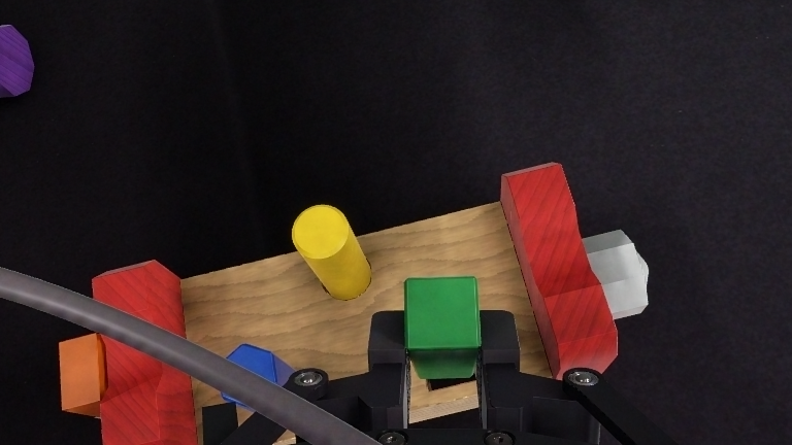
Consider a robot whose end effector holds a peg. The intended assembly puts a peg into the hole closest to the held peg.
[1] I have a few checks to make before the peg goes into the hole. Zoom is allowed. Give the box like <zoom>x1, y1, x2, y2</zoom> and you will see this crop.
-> <zoom>320, 285, 480, 445</zoom>
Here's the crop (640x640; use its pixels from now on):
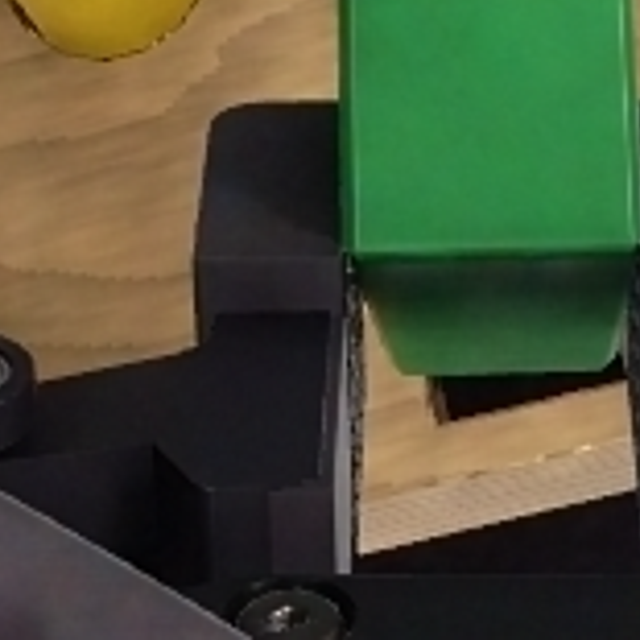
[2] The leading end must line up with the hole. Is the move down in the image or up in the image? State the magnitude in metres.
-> 0.0020 m up
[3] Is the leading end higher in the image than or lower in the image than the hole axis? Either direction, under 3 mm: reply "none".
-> none
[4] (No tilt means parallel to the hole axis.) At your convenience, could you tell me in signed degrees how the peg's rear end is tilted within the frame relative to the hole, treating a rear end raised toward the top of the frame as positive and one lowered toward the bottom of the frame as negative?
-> -3.0°
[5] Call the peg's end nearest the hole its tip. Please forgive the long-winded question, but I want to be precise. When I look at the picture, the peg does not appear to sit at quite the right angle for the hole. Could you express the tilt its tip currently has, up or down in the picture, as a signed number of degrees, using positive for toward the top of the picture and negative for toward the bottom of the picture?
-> +3.0°
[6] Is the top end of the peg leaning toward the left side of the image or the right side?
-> Right side
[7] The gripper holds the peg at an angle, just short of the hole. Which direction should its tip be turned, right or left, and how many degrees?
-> Right, 2.5 degrees
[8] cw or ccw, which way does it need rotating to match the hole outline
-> ccw
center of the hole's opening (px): (512, 299)
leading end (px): (498, 261)
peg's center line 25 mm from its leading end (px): (494, 200)
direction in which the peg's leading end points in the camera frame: [0.07, 0.31, 0.95]
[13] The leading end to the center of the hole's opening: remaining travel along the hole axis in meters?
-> Can't tell exactly when looking along the axis: about 0.0170 to 0.0410 m. A look from the side would settle it.
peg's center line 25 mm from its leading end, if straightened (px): (475, 178)
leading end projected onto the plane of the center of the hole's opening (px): (516, 326)
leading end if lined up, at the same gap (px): (493, 230)
